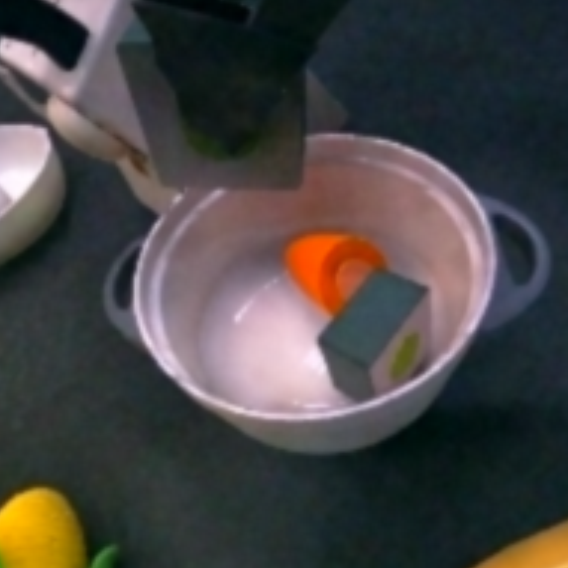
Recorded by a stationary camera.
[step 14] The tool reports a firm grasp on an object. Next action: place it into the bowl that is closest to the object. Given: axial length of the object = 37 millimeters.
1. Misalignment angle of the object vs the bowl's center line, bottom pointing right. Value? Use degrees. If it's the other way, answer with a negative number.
-8
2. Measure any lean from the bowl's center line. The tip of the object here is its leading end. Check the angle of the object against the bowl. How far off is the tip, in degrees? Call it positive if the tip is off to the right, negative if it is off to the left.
-8°
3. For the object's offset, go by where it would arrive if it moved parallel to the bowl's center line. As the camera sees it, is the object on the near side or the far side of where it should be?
the far side
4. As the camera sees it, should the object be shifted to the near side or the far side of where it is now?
the near side
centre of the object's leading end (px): (236, 164)
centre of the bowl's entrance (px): (302, 245)
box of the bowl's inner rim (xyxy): [138, 137, 489, 414]
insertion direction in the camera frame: [0.19, 0.60, 0.78]
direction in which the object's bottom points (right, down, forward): [0.05, 0.61, 0.79]
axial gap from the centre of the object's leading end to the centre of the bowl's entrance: 35 mm
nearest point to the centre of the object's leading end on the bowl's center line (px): (282, 158)
